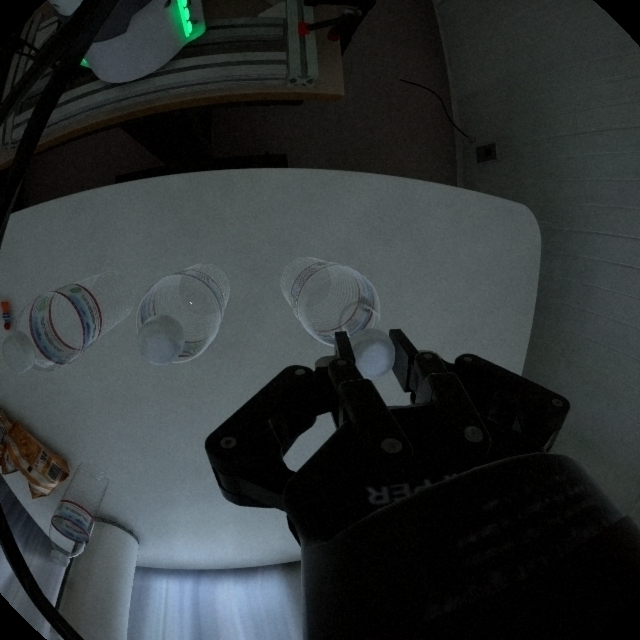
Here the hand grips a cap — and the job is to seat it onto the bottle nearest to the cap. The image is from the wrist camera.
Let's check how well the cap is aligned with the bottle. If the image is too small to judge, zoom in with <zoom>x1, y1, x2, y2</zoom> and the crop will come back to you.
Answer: <zoom>300, 290, 410, 400</zoom>
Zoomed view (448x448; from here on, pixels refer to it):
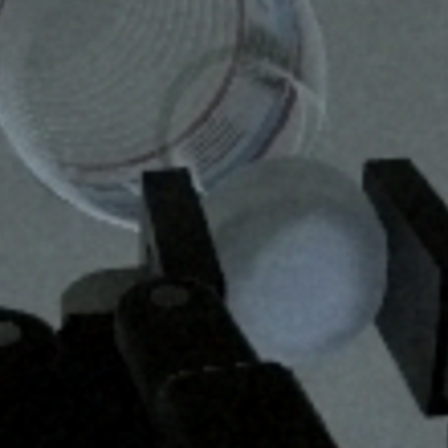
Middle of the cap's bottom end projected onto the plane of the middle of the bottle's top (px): [250, 217]
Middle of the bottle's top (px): [265, 148]
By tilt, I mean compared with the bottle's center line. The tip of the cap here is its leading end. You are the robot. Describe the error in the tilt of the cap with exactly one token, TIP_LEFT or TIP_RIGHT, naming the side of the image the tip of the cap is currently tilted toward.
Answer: TIP_RIGHT
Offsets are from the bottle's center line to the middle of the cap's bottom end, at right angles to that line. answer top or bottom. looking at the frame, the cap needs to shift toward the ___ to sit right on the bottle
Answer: top
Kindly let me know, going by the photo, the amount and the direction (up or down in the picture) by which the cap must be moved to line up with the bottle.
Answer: Up, 10.8 mm
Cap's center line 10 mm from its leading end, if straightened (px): [309, 272]
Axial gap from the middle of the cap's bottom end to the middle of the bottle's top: 11.7 mm
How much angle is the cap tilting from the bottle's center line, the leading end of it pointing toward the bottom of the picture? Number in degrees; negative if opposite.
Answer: -4
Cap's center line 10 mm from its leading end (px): [293, 278]
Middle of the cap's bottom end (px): [280, 245]
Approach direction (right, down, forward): [-0.25, -0.27, 0.93]
